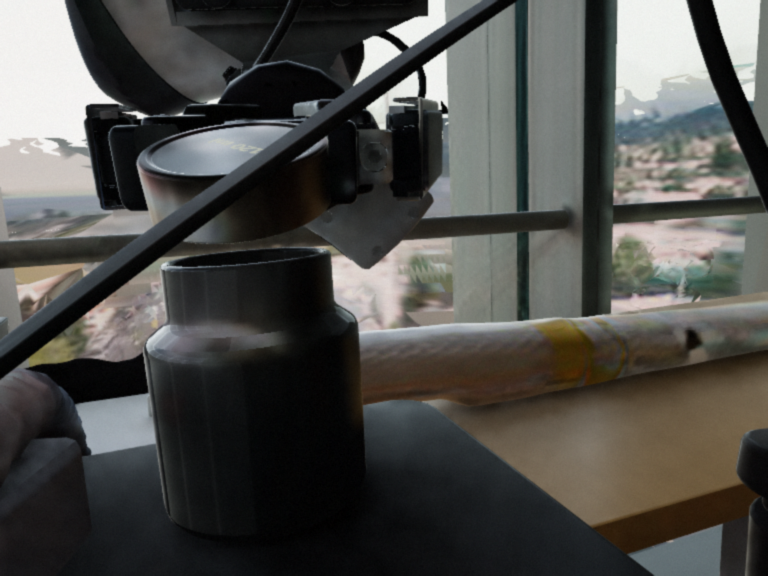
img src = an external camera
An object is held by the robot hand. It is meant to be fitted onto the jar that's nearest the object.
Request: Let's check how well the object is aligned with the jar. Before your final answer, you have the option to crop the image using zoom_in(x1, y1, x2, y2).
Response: zoom_in(60, 40, 400, 380)
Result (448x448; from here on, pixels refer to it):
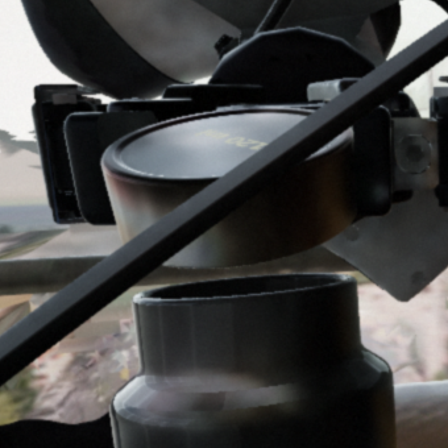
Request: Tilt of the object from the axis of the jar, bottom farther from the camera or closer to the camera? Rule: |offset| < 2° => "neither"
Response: Farther
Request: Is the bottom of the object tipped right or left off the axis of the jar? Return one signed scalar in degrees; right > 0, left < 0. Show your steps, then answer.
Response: Bottom at (244, 216)
10 mm back along its center line: (237, 170)
If it were straight, that would be at (240, 168)
The difference has a component of 3.7 px left
At about 5.04 px/mm, that's 3.7 / 5.04 = 0.7 mm
Its tail end leans asin(0.7 / 10) = 4° that way, so its bottom points right
=> 4
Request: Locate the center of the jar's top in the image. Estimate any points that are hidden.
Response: (249, 283)
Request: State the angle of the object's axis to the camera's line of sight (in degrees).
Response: 69
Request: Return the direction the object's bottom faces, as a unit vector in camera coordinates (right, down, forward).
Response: [0.02, 0.85, 0.52]
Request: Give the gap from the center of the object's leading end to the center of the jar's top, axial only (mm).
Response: 13.9
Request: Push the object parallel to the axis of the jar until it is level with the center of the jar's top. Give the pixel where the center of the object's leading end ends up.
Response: (250, 283)
